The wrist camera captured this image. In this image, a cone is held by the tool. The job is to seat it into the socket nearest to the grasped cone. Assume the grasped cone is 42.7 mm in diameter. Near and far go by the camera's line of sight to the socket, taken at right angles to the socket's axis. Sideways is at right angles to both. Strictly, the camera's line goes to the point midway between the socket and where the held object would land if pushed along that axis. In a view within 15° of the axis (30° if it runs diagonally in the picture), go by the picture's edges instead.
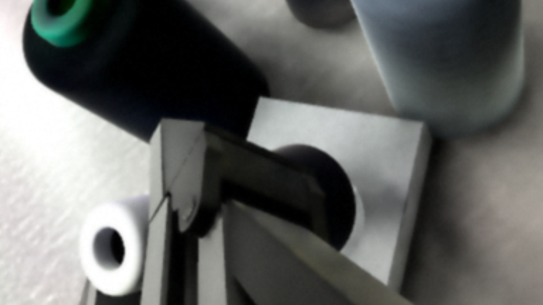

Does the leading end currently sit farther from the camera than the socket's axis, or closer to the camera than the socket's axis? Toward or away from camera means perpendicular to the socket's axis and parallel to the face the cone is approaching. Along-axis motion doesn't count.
closer
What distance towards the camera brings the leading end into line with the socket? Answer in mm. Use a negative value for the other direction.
-3.9
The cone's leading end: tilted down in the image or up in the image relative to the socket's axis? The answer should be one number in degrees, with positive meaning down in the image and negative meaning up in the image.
-18.2
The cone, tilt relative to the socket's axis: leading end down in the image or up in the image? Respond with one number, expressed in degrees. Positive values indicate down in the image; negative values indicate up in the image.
-18.2
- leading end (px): [301, 203]
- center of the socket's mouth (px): [309, 218]
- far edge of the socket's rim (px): [265, 193]
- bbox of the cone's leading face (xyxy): [251, 144, 357, 264]
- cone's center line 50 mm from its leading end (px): [220, 223]
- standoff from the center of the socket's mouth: 24.2 mm
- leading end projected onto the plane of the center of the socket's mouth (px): [321, 215]
